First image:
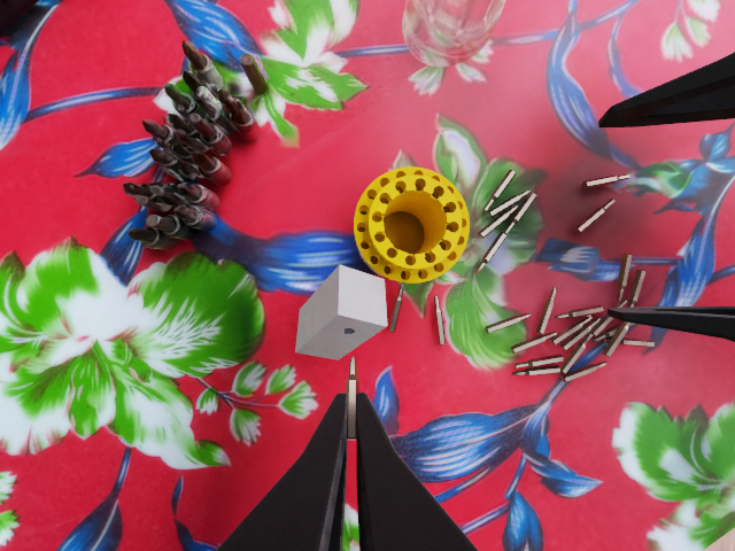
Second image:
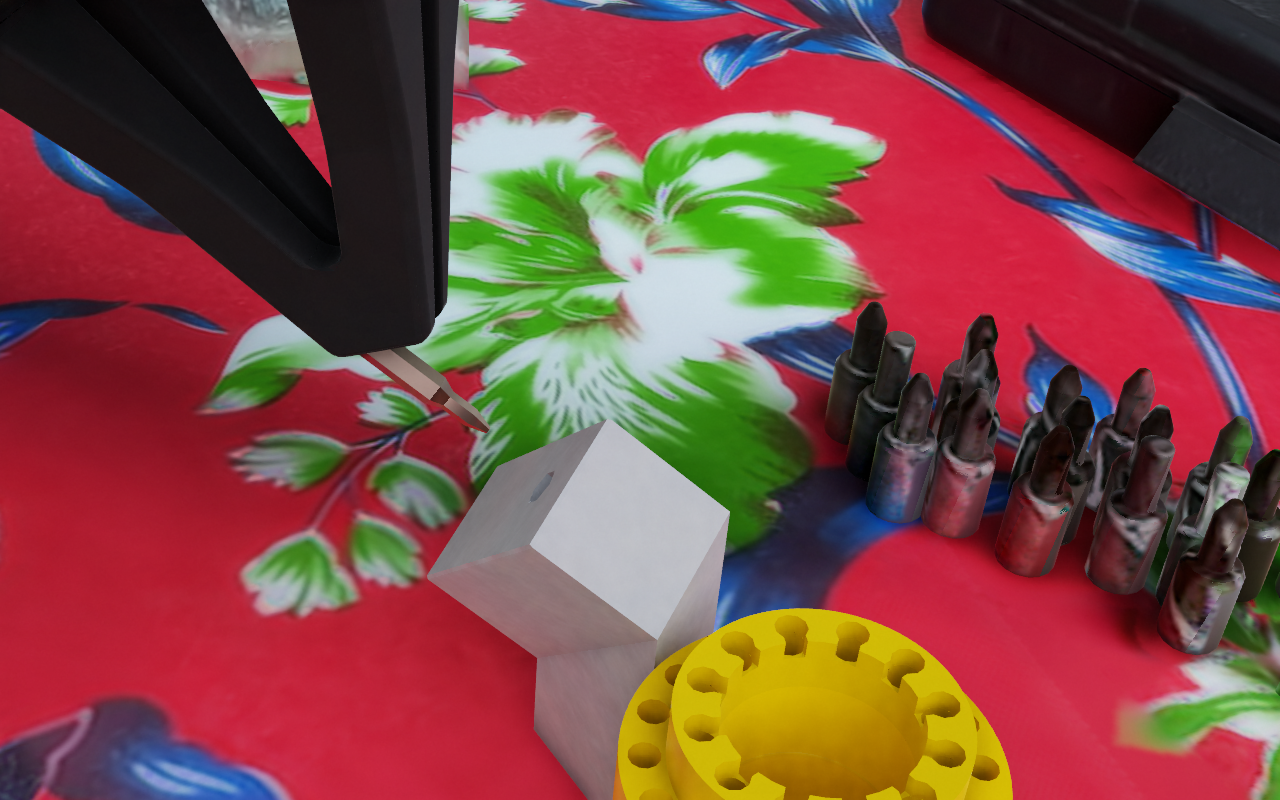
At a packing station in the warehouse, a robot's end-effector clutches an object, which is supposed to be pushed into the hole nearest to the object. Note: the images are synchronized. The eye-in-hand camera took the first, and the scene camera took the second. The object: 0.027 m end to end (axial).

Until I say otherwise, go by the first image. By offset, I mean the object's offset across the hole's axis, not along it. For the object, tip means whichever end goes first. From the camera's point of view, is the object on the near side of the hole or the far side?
The near side.
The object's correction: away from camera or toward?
Away from the camera.
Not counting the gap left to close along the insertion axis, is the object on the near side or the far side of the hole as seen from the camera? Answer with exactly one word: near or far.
near
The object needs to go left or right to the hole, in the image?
Left
